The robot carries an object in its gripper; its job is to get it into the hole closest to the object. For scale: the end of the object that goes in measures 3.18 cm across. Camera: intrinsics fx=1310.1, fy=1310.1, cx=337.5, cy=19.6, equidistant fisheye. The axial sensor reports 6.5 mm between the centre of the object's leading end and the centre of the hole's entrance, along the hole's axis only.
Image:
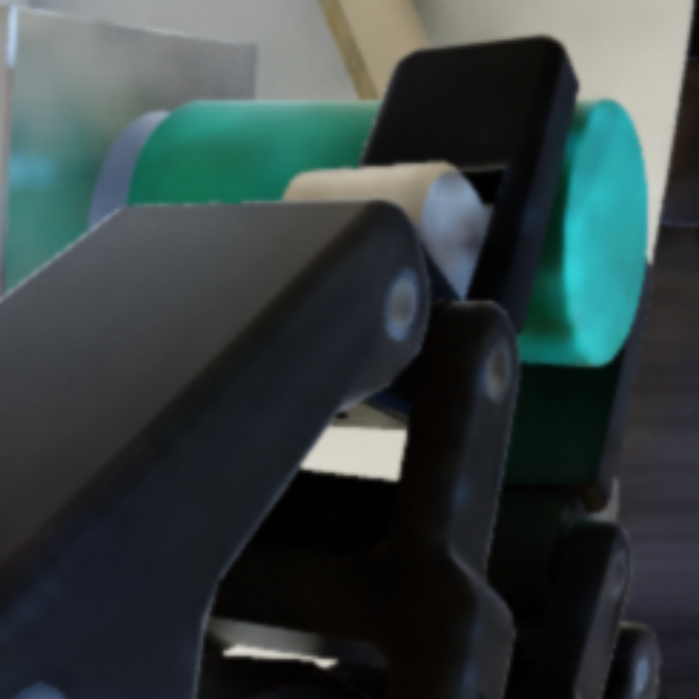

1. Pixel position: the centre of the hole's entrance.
(155, 226)
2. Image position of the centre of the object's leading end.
(195, 214)
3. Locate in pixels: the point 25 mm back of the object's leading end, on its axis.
(354, 224)
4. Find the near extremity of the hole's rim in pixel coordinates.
(87, 221)
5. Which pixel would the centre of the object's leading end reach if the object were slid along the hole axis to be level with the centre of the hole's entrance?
(155, 210)
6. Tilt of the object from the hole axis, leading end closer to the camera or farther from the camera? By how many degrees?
5.3 degrees farther
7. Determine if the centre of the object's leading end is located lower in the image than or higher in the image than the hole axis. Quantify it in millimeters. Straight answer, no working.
2 mm higher
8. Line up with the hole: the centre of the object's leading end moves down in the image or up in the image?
Down
